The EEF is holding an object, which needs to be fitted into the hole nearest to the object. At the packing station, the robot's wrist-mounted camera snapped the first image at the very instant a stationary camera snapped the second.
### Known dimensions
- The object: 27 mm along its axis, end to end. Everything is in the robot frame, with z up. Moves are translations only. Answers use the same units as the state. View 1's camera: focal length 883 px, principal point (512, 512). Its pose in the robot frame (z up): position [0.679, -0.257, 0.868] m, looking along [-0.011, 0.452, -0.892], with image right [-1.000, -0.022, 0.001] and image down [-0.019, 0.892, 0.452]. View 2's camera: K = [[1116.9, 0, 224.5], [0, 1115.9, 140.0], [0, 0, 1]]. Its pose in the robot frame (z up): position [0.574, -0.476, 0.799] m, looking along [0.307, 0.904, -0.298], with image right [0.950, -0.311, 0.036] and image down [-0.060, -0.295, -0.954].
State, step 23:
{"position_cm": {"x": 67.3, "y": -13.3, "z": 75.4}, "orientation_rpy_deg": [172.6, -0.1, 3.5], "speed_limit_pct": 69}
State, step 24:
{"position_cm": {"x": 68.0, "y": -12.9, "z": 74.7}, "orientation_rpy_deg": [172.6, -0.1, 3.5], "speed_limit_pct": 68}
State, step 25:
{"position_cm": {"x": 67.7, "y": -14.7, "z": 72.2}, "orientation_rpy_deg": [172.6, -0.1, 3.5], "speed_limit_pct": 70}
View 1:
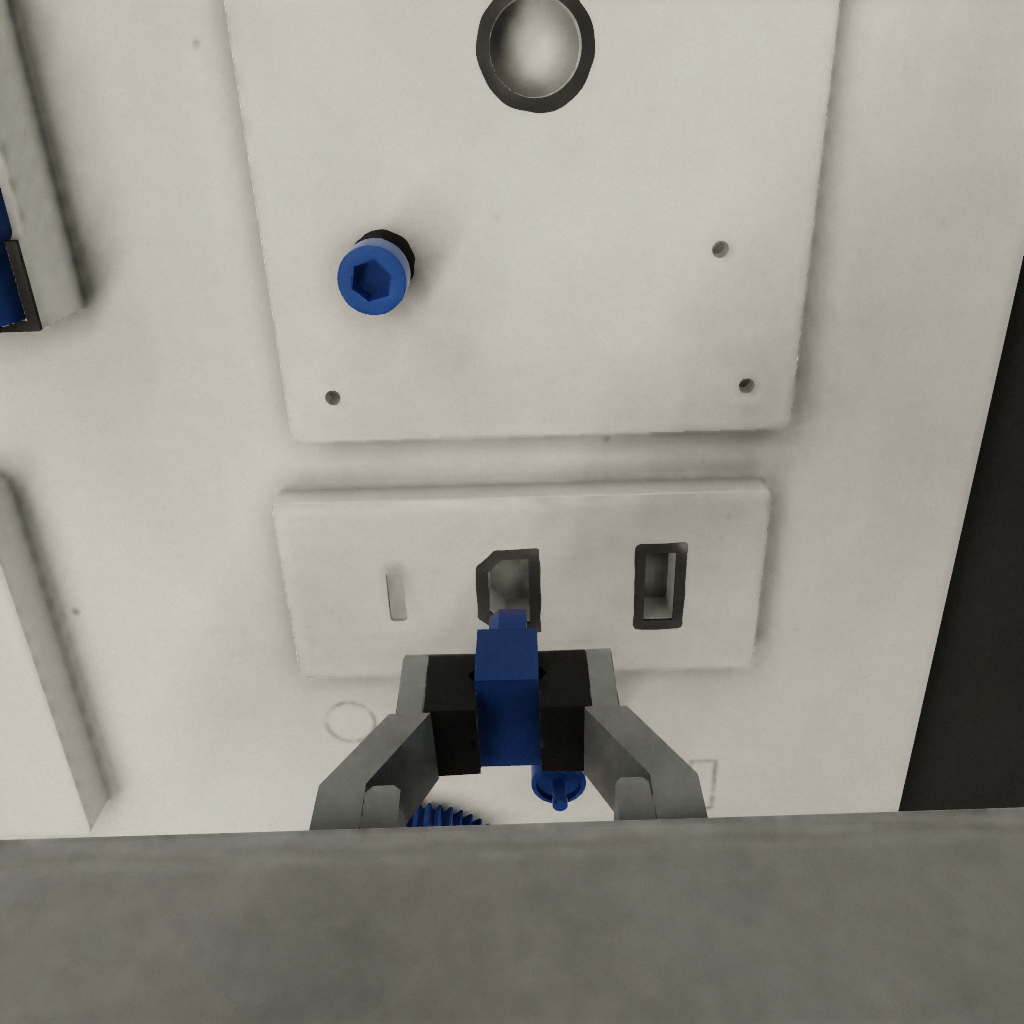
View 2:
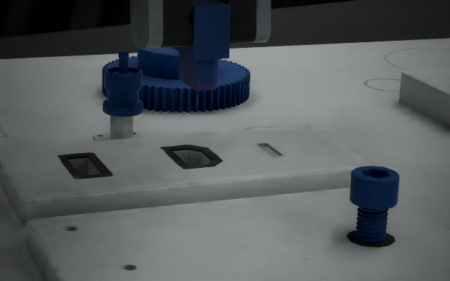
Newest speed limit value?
70%
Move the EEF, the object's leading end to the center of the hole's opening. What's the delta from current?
{"x": 0.0, "y": 0.3, "z": -2.5}
